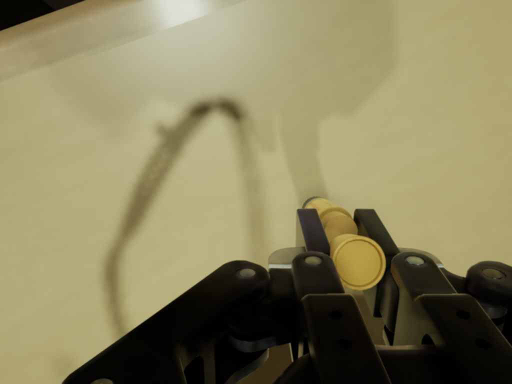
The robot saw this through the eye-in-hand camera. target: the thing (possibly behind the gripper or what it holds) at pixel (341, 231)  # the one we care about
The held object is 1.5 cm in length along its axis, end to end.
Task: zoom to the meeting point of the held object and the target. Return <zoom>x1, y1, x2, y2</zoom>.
<zoom>280, 180, 380, 280</zoom>
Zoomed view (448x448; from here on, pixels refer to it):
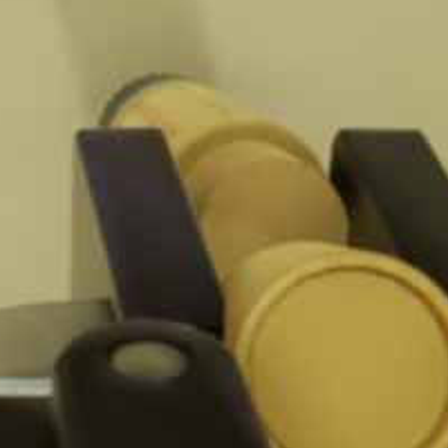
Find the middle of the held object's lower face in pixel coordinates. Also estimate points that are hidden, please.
(304, 350)
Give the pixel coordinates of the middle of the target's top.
(274, 232)
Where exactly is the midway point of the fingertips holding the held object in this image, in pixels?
(238, 239)
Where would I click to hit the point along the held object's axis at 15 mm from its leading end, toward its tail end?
(354, 372)
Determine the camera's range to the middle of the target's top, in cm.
16.3 cm
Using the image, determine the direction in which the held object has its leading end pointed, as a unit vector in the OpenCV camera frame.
[-0.01, 0.05, 1.00]
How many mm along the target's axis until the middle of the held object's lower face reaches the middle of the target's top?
Hard to tell when looking along the axis: roughly 14 to 32 mm. A side view would settle it.
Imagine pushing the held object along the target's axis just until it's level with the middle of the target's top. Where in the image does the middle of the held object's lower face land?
(261, 304)
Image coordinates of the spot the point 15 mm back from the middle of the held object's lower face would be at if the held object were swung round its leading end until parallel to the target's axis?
(352, 401)
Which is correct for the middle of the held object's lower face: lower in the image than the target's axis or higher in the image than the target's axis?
lower
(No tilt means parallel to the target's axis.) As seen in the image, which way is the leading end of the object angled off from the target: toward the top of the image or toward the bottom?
bottom
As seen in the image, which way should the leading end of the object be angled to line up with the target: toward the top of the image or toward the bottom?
top
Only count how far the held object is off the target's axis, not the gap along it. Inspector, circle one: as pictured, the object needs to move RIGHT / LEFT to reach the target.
Right
